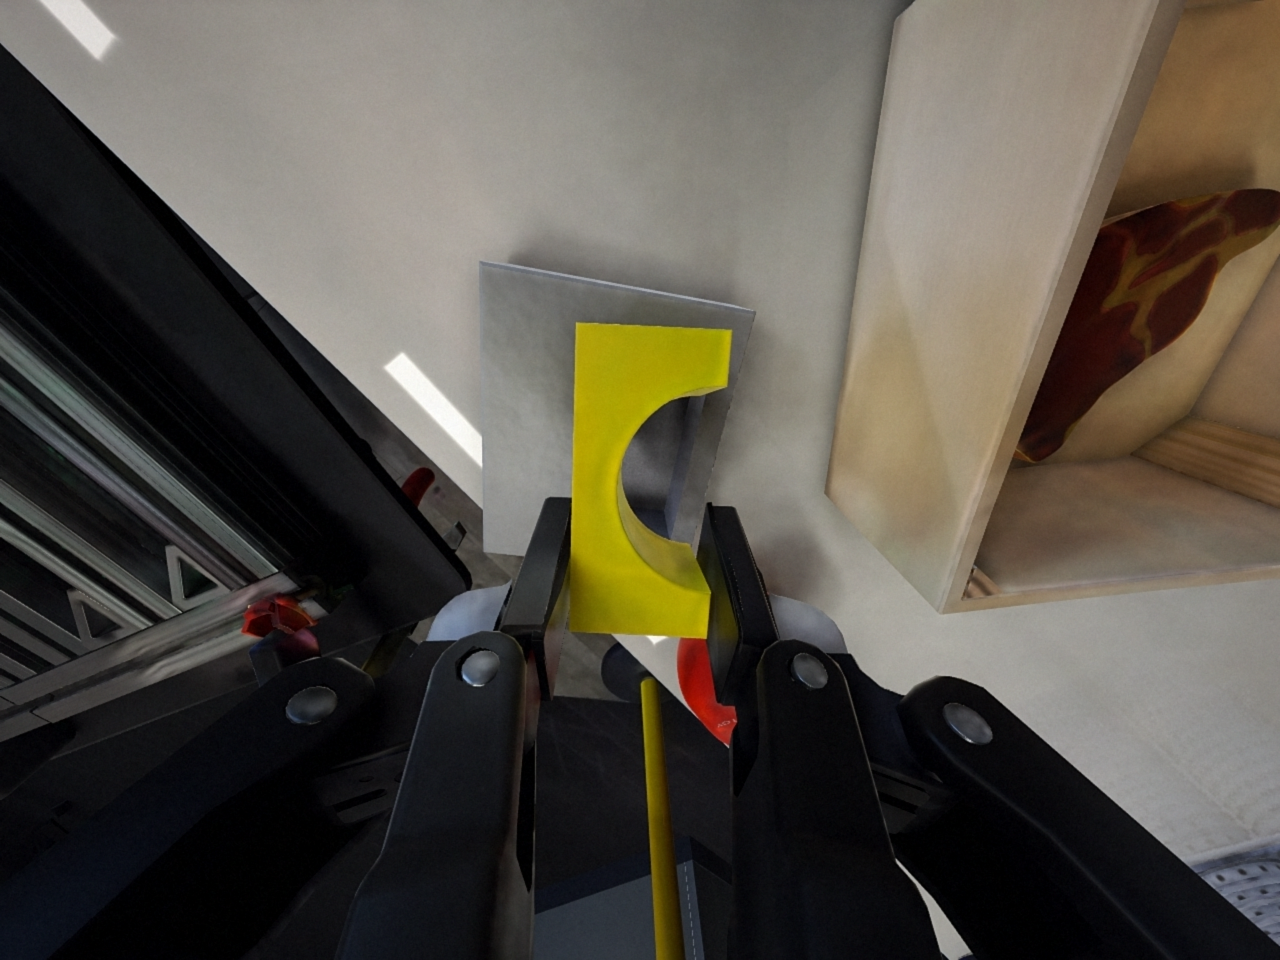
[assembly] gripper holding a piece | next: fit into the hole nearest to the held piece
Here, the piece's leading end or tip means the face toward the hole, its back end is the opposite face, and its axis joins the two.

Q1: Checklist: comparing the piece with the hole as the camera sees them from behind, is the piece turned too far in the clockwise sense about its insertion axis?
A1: No

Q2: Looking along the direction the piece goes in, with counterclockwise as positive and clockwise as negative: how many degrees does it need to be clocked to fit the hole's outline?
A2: -6.0°

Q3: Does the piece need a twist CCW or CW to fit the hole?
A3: It needs a 6.0° twist CW.

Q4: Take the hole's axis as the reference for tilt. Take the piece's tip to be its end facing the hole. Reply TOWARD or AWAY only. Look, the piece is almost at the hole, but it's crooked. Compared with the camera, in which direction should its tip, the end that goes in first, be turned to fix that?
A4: TOWARD

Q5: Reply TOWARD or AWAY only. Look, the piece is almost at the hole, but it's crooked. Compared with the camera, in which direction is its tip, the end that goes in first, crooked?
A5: AWAY

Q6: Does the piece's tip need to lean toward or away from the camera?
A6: It needs to lean toward the camera.
